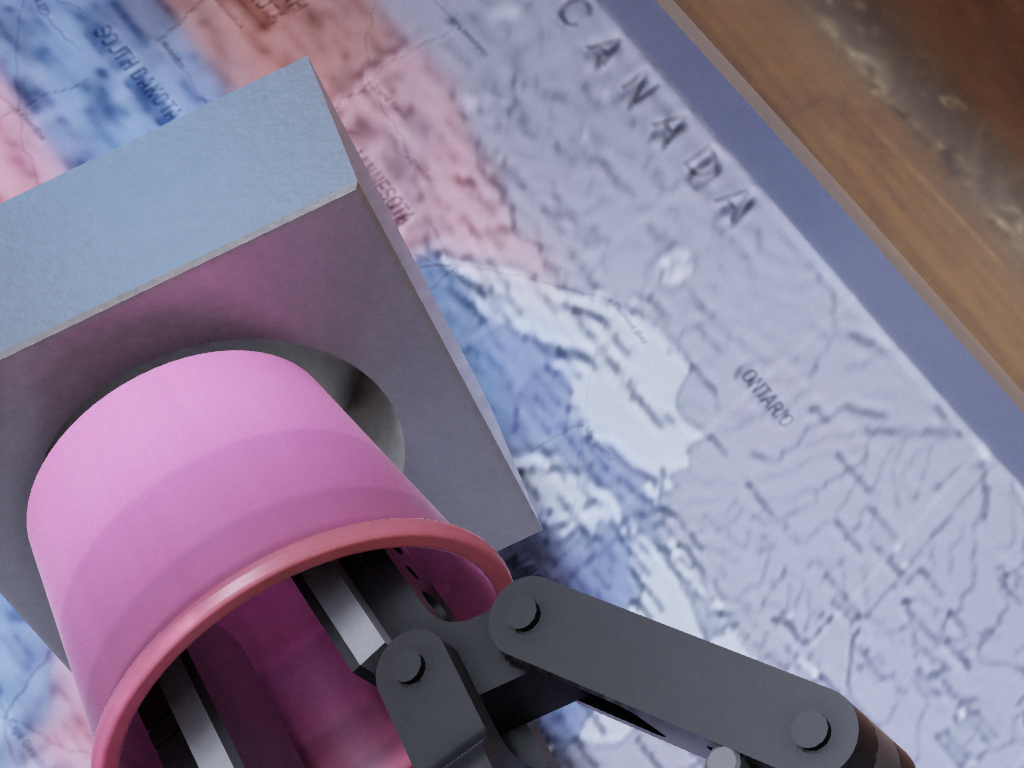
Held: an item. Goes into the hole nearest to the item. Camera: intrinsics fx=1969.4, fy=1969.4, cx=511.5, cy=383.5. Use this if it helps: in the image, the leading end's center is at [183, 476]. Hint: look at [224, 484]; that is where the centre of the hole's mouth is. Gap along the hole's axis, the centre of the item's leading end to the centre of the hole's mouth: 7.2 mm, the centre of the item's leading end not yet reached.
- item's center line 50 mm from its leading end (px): [309, 688]
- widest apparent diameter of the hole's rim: 375 px
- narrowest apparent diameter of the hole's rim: 265 px
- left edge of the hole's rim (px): [40, 531]
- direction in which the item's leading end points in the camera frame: [-0.49, -0.63, 0.60]
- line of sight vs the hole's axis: 44°
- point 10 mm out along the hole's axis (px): [235, 523]
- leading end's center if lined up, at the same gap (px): [232, 511]
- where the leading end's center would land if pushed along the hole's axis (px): [176, 448]
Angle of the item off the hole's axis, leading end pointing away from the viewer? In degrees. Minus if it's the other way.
-5
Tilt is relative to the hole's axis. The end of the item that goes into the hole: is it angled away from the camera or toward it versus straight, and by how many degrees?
Toward the camera, 5°
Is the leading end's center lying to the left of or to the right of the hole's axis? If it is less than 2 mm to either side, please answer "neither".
left
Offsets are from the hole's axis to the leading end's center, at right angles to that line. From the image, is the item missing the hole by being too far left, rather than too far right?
Yes
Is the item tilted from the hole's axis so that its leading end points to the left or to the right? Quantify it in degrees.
left, 13°
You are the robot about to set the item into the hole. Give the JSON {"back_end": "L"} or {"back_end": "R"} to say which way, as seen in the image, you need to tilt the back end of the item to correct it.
{"back_end": "L"}
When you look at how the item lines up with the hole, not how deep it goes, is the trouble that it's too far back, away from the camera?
No
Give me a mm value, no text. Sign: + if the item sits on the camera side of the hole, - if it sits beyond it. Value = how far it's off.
11.2
